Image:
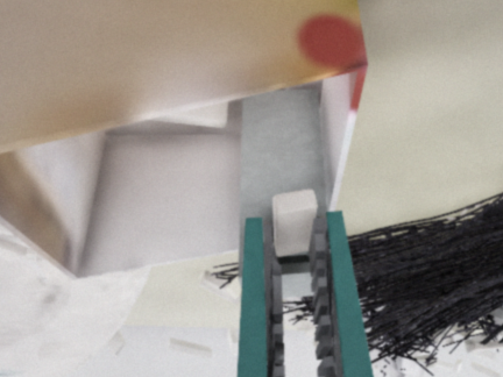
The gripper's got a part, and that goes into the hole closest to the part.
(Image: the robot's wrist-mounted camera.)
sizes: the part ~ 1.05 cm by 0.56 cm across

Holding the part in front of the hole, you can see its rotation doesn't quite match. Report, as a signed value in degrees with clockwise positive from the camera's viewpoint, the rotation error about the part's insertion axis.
-9 degrees
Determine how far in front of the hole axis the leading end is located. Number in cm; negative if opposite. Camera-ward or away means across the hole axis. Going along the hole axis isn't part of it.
-0.16
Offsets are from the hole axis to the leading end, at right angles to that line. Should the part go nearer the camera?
Yes
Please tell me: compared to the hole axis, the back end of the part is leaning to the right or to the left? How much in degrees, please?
right, 1 degree
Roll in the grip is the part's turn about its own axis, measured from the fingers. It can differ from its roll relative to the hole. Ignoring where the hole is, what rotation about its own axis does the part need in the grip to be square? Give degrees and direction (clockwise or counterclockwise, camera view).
7° clockwise
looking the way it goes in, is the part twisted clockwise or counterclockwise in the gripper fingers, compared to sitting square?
counterclockwise
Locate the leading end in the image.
[292, 245]
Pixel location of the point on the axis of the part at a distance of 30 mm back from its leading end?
[295, 204]
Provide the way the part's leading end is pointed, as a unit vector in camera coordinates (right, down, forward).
[-0.11, 0.57, 0.82]
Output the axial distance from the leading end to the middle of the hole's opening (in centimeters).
0.07 cm
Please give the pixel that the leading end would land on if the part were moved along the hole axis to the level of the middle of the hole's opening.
[292, 246]
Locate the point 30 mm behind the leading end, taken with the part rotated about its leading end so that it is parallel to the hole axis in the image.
[293, 206]
